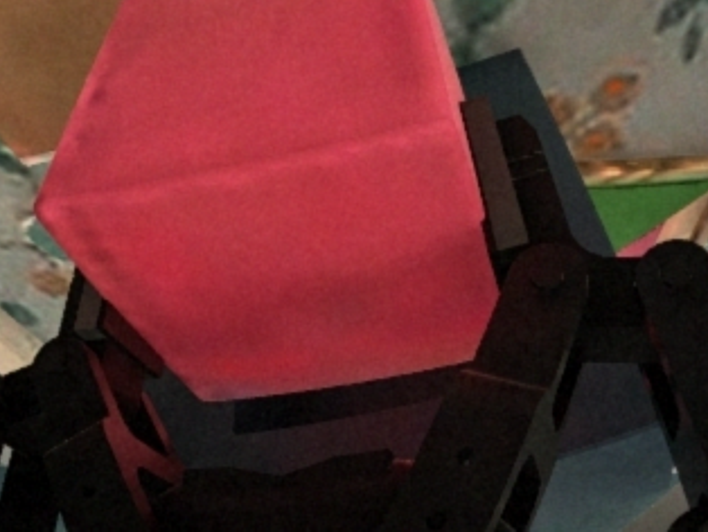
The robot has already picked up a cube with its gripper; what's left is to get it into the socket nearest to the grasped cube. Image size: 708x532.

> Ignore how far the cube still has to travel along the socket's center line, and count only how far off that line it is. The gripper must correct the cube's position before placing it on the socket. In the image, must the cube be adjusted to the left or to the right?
To the left
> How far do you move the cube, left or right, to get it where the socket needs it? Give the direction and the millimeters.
4.1 mm left
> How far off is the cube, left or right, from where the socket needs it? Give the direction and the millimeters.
4.1 mm right
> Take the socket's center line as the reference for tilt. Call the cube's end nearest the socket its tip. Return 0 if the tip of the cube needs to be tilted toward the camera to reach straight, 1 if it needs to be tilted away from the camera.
0
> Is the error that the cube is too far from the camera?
No
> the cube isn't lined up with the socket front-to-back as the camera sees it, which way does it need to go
back, away from the camera
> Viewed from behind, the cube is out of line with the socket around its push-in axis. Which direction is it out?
Clockwise
